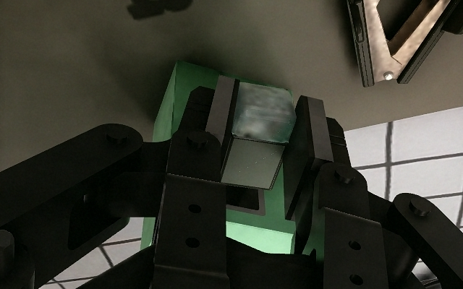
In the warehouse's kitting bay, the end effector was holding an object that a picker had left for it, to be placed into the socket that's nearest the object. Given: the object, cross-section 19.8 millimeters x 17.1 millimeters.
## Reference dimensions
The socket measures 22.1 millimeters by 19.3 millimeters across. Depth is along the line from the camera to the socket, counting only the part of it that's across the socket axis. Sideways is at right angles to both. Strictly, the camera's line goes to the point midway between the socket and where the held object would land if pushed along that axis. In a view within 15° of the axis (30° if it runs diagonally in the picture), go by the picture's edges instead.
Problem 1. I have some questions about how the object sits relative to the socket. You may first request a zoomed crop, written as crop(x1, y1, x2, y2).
crop(160, 100, 320, 260)
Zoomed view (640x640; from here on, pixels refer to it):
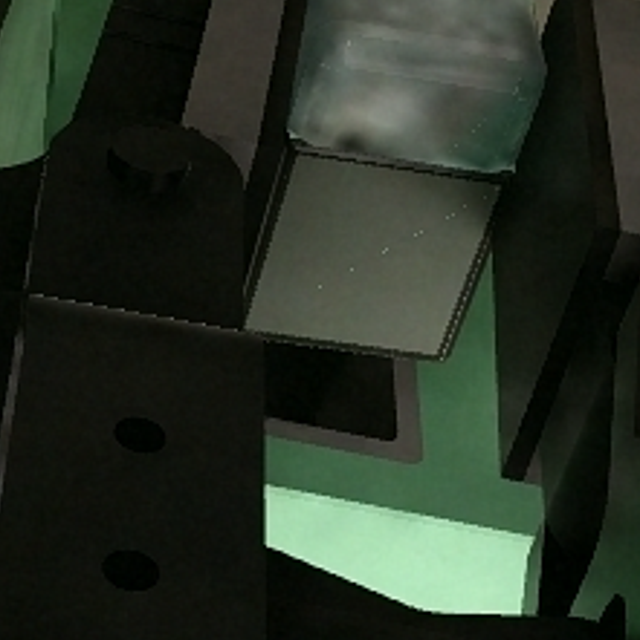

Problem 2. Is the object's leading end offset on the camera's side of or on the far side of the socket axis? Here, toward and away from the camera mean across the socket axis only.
Far side

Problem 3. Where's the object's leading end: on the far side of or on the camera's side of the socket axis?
Far side

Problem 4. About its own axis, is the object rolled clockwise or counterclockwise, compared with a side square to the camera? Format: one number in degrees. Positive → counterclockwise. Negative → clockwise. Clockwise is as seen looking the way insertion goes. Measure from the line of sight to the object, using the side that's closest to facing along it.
16

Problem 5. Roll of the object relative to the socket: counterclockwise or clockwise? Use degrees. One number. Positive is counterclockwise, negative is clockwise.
0

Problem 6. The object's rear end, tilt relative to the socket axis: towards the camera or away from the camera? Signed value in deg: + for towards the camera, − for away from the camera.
-4

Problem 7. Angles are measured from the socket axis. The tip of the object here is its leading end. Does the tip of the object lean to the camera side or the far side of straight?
It leans to the camera side, by 4°.

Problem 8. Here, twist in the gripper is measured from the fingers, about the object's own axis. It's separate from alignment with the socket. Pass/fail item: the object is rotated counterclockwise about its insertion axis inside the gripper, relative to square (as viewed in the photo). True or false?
True

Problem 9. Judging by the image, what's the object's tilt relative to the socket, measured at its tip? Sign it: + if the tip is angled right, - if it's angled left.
9°

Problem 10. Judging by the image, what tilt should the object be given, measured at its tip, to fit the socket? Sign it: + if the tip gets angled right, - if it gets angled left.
-9°

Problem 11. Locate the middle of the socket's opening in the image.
(277, 332)

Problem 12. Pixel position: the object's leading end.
(330, 288)

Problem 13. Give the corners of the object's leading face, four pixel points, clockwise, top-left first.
(216, 210), (428, 241), (448, 369), (222, 339)

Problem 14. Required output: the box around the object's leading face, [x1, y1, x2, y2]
[216, 210, 448, 369]

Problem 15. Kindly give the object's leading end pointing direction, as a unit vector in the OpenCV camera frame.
[-0.23, 0.76, 0.61]

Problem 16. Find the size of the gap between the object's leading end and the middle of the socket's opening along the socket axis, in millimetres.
6.0 mm

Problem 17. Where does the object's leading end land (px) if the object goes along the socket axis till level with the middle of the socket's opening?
(306, 330)

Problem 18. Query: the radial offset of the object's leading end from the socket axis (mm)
3.0 mm
